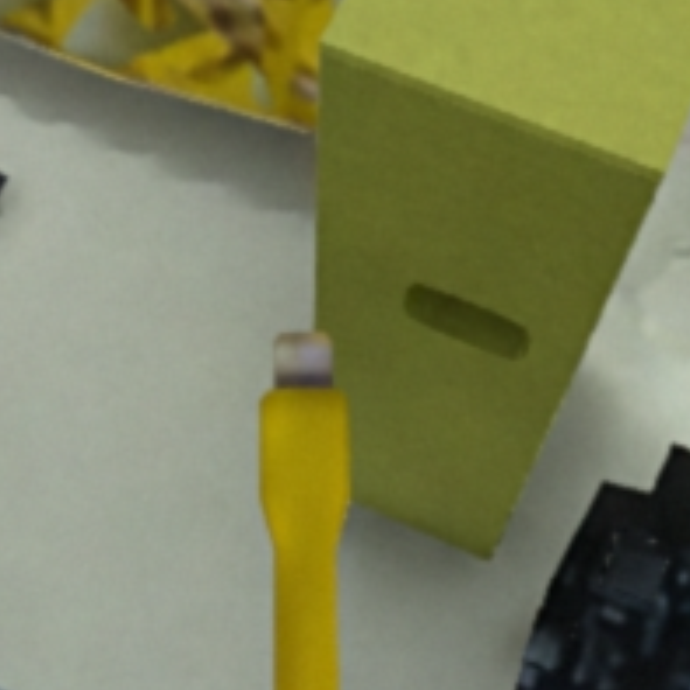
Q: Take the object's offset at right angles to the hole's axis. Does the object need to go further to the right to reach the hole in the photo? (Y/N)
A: Y
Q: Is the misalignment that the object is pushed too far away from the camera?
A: No
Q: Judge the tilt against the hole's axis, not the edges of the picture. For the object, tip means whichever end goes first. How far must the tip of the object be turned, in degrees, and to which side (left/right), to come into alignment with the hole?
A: 25 degrees, right
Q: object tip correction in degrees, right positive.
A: 25
